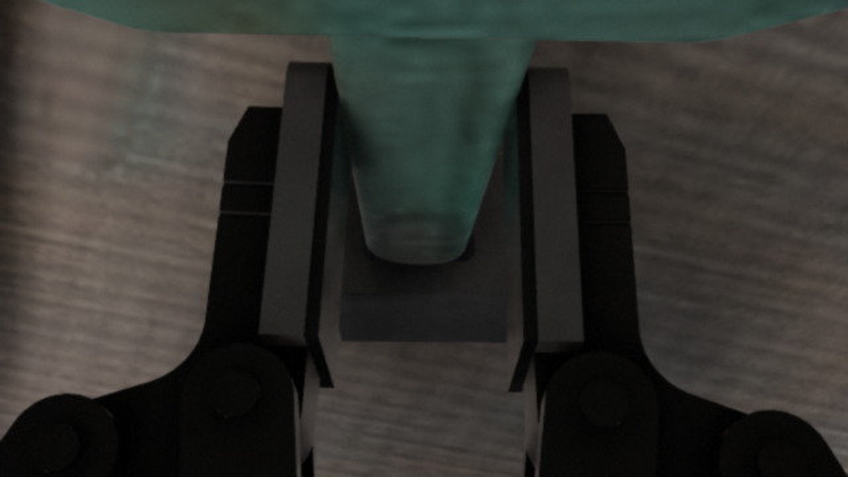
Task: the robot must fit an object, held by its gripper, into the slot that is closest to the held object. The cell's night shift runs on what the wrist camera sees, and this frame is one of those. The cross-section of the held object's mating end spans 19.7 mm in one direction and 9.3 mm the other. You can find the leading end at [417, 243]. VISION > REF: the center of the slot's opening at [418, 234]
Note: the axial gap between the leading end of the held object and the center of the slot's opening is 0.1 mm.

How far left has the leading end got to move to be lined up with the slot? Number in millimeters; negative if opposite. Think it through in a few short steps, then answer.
Leading end at [417, 243], slot at [418, 234]
Gap along the axis ≈ 0.1 mm
Pushed straight in, it lands at [417, 243]
Its miss has a component of 1.3 px left
Scale that way ≈ 5.46 px/mm
Offset = 1.3 / 5.46 = 0.2 mm
Final answer: -0.2

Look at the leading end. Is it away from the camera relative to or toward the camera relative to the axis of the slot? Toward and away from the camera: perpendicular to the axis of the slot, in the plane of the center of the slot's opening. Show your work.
Leading end at [417, 243], slot at [418, 234]
Gap along the axis ≈ 0.1 mm
Pushed straight in, it lands at [417, 243]
Its miss has a component of 8.6 px toward the camera
Scale that way ≈ 5.14 px/mm
Offset = 8.6 / 5.14 = 1.7 mm
Final answer: Toward

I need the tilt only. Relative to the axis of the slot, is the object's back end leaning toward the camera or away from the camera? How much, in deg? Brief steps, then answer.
If it were straight, the object would be seen about 19° from end-on
It's seen about 19° from end-on
Its back end leans 19 - 19 = 0°
Final answer: 0 deg

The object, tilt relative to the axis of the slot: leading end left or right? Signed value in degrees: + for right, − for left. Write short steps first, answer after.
Leading end at [417, 243]
50 mm back along its center line: [424, 121]
If it were straight, that would be at [419, 121]
The difference has a component of 5.2 px right
At about 7.32 px/mm, that's 5.2 / 7.32 = 0.7 mm
Its back end leans asin(0.7 / 50) = 1° that way, so its leading end points left
Final answer: -1
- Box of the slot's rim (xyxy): [361, 208, 475, 261]
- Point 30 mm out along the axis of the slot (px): [420, 169]
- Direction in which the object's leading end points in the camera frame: [-0.03, 0.34, 0.94]
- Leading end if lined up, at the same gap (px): [418, 234]
